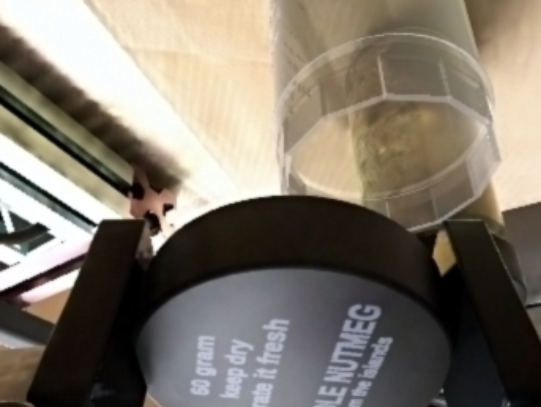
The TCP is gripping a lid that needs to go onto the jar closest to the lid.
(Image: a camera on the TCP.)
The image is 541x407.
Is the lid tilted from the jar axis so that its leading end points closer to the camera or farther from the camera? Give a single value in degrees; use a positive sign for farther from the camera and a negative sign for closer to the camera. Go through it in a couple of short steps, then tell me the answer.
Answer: If it were straight, the lid would be seen about 64° from end-on
It's seen about 51° from end-on
Its back end leans 64 - 51 = 13° closer to the camera, so its leading end points farther from the camera
=> 13
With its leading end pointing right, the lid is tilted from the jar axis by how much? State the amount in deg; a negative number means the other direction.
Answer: 1
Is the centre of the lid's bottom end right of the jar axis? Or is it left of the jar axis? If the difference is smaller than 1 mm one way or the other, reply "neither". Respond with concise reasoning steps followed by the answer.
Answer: Leading end at [295, 309], jar at [389, 177]
Gap along the axis ≈ 30.6 mm
Pushed straight on, it lands at [286, 168]
Its miss has a component of 101.2 px left
Scale that way ≈ 5.05 px/mm
Offset = 101.2 / 5.05 = 20.0 mm
=> left
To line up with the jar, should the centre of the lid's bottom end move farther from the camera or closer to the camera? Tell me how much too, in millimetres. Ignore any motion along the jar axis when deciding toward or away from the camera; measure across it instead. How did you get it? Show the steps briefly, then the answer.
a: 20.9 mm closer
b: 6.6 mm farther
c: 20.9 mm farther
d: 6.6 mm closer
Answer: Leading end at [295, 309], jar at [389, 177]
Gap along the axis ≈ 30.6 mm
Pushed straight on, it lands at [286, 168]
Its miss has a component of 21.4 px closer to the camera
Scale that way ≈ 3.25 px/mm
Offset = 21.4 / 3.25 = 6.6 mm
=> b
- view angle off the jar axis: 52°
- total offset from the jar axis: 21.1 mm
